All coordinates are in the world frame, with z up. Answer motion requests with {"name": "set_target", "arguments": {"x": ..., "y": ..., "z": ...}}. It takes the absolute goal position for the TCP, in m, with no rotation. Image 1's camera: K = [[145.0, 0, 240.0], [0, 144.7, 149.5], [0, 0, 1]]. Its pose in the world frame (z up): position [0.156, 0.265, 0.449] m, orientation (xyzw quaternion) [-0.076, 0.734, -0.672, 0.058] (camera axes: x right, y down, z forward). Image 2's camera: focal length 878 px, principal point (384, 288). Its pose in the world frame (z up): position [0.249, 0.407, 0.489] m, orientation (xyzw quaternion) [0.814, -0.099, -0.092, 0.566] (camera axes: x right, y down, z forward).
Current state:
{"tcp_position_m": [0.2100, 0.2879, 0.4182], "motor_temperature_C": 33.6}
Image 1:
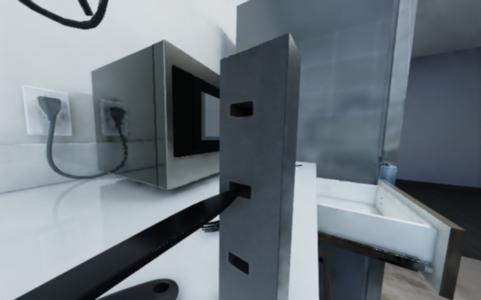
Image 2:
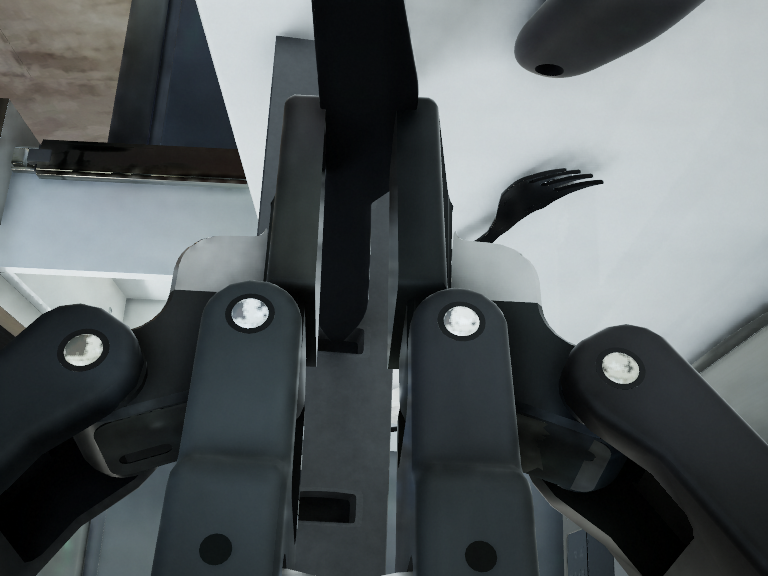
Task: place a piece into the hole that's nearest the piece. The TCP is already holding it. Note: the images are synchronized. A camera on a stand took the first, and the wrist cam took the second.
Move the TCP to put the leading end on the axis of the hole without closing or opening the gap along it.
{"name": "set_target", "arguments": {"x": 0.2101, "y": 0.2878, "z": 0.4179}}
